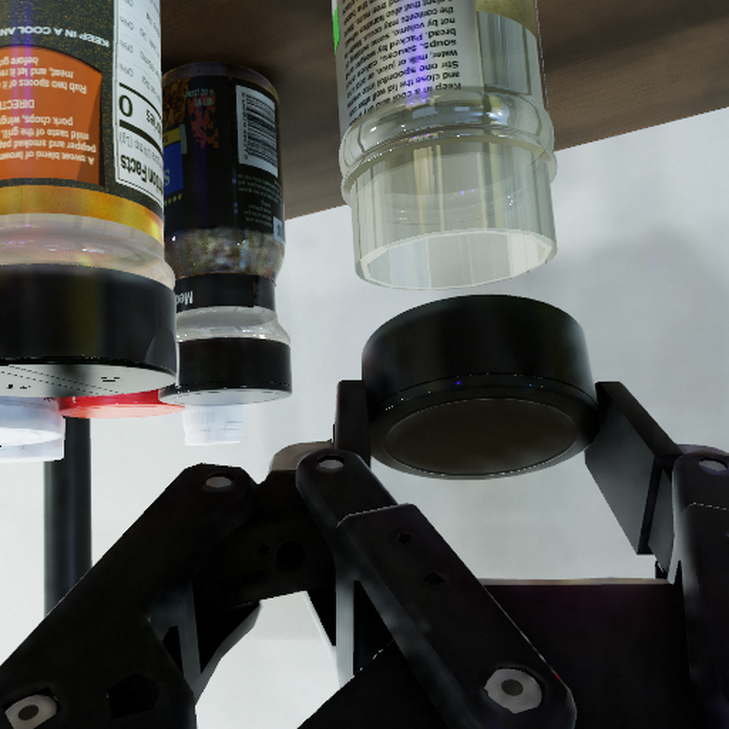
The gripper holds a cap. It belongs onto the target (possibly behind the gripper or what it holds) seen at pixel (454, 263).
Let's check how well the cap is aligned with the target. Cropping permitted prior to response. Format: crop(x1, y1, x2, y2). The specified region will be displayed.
crop(350, 150, 710, 510)
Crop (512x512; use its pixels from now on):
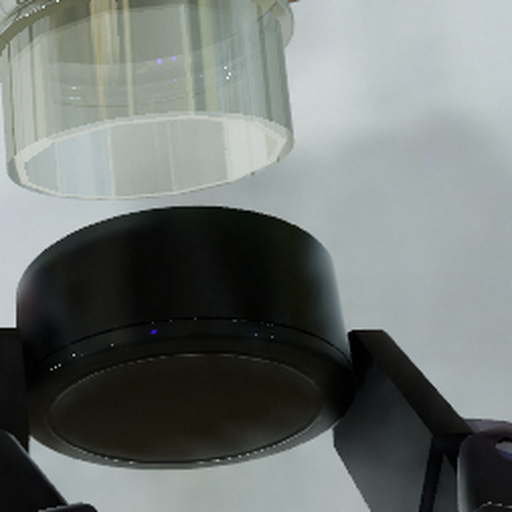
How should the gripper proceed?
Swing the cap's back end 20.6 deg away from the camera, pivoting on its leading end. Move the cap 2 mm left and 2 mm away from the camera. Then push it straight on.
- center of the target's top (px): (148, 162)
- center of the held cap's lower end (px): (173, 295)
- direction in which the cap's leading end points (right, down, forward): [0.00, -0.87, 0.49]
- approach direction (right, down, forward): [-0.06, -0.98, 0.16]
